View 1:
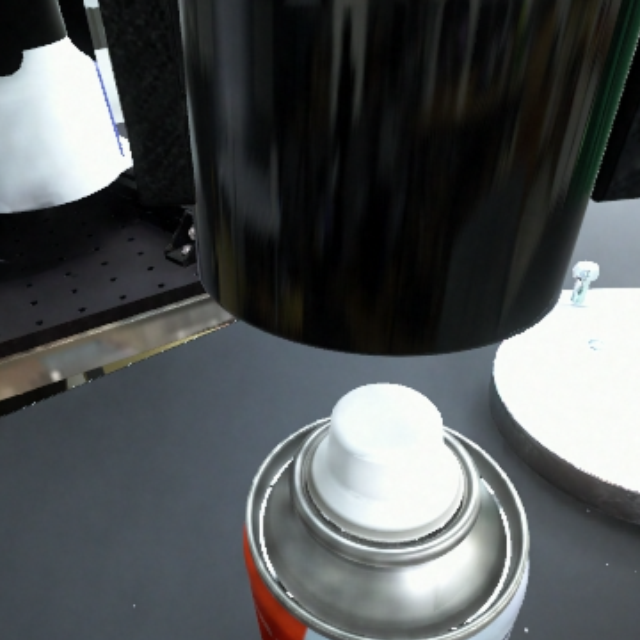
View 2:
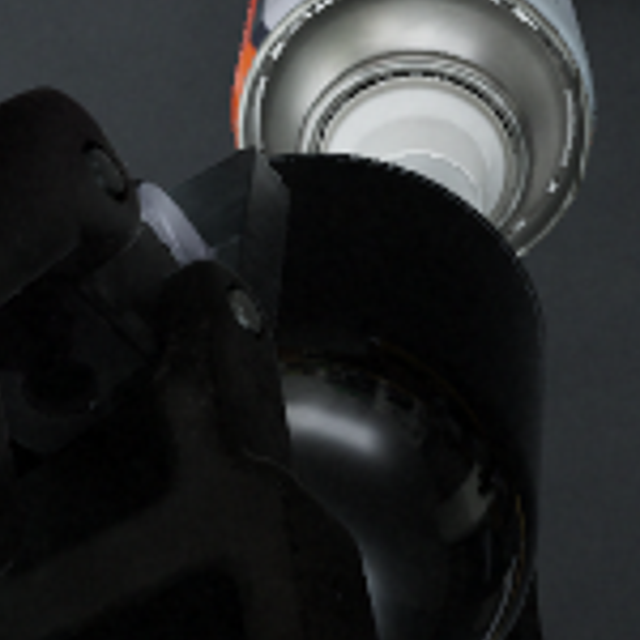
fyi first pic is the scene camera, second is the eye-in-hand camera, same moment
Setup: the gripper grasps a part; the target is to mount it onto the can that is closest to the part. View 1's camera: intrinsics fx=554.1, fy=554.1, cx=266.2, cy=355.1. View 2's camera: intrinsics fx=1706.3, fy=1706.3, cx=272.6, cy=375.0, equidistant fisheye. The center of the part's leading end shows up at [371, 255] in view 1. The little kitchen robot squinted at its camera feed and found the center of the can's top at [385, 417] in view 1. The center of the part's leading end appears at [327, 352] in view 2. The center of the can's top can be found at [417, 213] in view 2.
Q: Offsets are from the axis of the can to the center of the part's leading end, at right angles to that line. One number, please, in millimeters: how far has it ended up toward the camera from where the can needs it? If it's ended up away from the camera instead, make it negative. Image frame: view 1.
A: -13.1 mm

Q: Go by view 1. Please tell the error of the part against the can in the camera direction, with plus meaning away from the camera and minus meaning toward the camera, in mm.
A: +13.1 mm

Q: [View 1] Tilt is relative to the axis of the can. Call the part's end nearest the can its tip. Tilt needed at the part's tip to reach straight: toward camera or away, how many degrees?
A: Away, 4°

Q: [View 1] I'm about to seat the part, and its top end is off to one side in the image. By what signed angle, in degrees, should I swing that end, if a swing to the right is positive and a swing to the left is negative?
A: -4°

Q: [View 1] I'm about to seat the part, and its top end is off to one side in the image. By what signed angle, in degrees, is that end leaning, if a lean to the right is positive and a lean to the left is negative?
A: 4°
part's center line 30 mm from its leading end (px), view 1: [393, 28]
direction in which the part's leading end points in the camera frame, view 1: [0.02, 0.81, 0.59]
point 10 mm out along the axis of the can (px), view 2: [418, 250]
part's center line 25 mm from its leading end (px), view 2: [301, 468]
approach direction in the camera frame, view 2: [0.06, -0.55, 0.84]
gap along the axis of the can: 21.3 mm
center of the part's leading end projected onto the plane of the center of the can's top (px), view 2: [333, 265]
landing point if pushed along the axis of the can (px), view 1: [368, 363]
